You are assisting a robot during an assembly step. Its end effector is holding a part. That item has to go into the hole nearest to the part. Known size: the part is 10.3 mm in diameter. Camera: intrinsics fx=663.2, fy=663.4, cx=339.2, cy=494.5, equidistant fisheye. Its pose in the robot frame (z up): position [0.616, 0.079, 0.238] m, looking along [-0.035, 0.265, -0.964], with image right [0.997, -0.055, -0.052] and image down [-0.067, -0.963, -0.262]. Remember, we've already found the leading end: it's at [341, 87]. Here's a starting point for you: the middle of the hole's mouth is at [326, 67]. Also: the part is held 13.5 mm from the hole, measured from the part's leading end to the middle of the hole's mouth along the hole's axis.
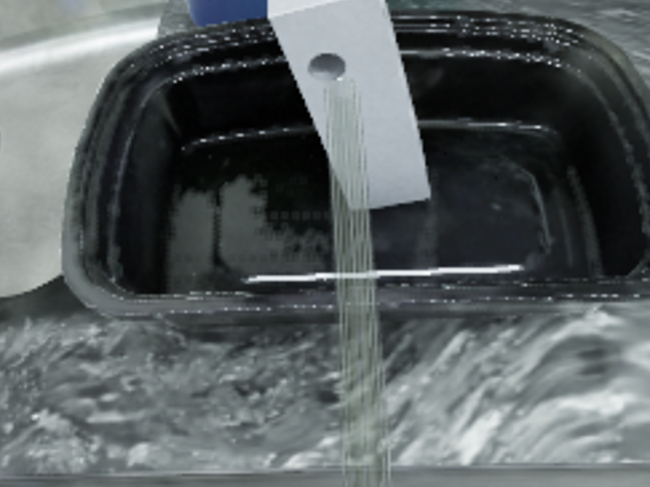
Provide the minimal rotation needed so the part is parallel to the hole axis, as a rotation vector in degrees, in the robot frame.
[1, 0, 1]
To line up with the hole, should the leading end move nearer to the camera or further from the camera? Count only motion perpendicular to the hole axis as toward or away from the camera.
Further
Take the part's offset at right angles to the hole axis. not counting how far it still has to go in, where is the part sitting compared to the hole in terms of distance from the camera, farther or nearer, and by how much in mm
nearer, 1.9 mm
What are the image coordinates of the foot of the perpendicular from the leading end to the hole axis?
[328, 92]
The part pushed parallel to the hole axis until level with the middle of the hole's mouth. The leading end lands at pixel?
[339, 62]
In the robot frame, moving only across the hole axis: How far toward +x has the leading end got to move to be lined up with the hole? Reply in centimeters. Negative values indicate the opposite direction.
-0.41
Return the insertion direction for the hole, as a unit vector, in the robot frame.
[0.00, 1.00, 0.00]
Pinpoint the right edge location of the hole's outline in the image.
[346, 66]
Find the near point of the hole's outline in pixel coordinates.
[325, 53]
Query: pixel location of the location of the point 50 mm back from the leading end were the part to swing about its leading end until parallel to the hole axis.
[352, 203]
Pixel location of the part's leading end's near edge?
[340, 74]
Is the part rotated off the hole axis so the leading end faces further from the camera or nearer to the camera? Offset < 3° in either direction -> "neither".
neither
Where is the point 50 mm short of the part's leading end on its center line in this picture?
[349, 200]
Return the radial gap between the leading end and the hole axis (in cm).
0.45 cm
